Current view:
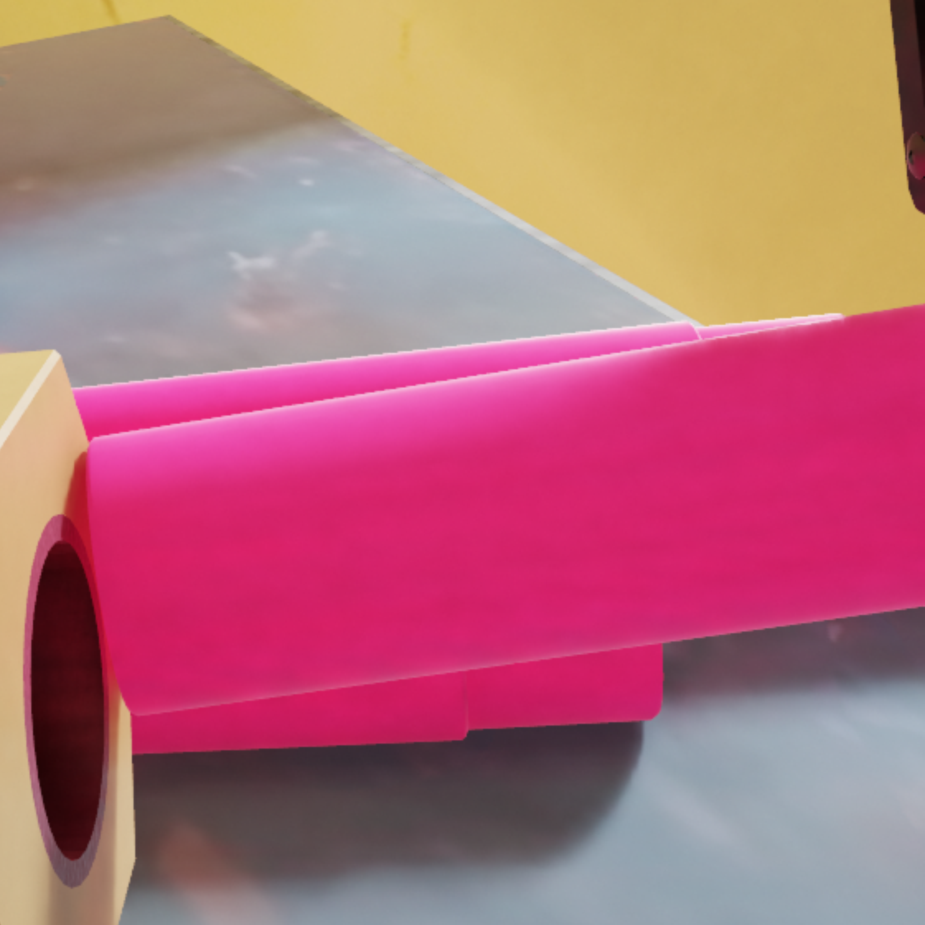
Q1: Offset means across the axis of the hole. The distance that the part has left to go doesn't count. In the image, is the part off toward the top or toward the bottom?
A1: Top
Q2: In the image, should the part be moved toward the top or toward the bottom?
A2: Bottom
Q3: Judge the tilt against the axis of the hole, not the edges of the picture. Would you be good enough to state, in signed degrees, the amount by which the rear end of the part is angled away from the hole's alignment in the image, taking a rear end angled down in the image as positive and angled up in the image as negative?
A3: -6°
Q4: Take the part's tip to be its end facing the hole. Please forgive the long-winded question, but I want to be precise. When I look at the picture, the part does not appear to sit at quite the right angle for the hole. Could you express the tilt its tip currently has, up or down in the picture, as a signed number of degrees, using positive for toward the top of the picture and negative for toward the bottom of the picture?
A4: -6°
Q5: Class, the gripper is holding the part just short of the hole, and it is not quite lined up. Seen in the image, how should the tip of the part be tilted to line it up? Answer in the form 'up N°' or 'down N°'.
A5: up 6°
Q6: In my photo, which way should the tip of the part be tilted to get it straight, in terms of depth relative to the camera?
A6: Away from the camera
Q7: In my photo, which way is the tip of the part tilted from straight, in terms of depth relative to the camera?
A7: Toward the camera
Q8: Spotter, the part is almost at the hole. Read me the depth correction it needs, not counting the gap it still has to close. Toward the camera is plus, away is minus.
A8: +11.1 mm
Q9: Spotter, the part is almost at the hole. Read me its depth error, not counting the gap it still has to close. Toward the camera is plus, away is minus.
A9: -11.1 mm
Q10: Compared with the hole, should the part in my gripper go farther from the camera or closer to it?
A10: It should go closer to the camera.
